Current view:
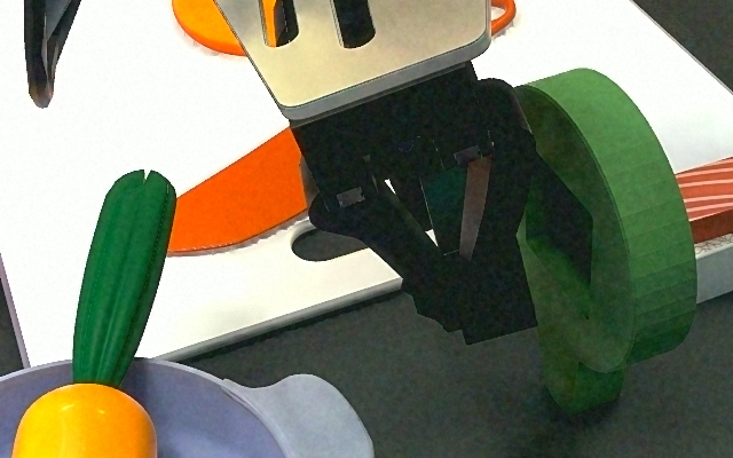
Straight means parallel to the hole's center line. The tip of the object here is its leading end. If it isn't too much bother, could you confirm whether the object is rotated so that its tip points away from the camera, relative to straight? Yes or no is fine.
No
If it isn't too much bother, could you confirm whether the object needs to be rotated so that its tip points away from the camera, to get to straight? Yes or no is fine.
Yes
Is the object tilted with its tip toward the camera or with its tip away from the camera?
It's tilted 18° with its tip toward the camera.
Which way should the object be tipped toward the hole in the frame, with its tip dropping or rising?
rising
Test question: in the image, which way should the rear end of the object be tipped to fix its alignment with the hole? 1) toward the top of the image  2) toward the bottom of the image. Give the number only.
2
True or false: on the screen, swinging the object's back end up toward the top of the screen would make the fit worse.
True
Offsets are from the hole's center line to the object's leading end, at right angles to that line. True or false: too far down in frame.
False
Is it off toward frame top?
Yes
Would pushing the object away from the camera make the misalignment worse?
Yes
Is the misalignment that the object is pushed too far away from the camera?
Yes
